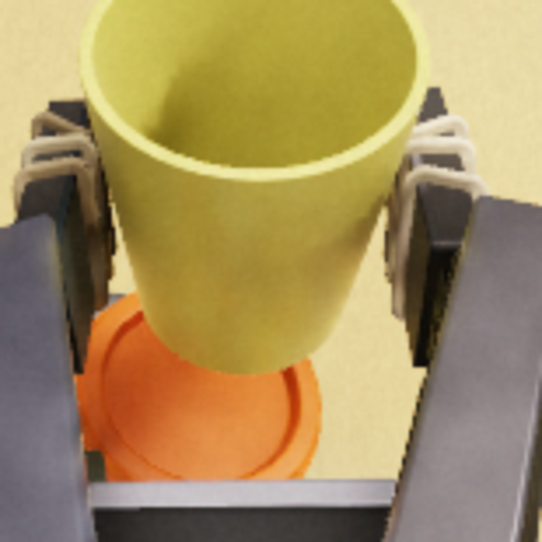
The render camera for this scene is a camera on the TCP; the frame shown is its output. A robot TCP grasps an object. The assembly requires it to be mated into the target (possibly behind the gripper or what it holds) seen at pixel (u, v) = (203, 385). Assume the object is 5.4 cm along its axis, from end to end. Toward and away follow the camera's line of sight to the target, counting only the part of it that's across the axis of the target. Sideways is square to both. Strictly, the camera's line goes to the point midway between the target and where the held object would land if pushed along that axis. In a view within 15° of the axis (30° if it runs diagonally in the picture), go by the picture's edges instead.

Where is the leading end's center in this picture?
(242, 287)
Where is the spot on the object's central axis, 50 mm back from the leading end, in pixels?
(253, 69)
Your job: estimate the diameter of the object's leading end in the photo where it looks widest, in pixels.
207 px
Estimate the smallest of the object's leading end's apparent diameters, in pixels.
169 px
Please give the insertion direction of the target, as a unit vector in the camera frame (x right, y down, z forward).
[-0.26, 0.52, 0.82]
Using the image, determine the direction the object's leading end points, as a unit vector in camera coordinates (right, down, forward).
[-0.01, 0.55, 0.84]
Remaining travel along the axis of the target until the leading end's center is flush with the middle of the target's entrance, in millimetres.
26.0 mm
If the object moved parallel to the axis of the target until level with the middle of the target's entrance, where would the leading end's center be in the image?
(205, 359)
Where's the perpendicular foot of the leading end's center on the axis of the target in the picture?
(240, 316)
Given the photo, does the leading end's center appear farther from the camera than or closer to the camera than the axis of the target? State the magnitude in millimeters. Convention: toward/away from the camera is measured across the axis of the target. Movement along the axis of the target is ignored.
farther, 5.6 mm
